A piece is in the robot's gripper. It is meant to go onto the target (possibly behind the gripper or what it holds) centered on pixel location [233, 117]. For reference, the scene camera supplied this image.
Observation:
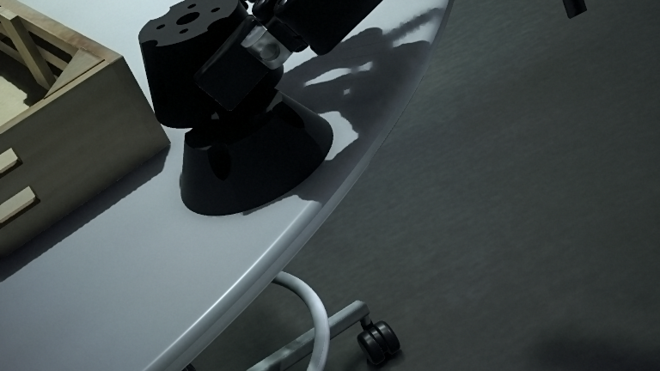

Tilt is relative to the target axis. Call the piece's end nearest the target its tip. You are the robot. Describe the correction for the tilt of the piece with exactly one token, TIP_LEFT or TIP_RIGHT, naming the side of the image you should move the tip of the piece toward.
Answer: TIP_RIGHT
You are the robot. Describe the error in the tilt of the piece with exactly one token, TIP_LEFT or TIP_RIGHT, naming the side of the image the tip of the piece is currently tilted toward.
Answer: TIP_LEFT
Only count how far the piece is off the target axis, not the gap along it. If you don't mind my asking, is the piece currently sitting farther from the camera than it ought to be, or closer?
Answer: farther
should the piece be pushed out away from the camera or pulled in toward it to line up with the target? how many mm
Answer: pulled in toward the camera, 25.8 mm
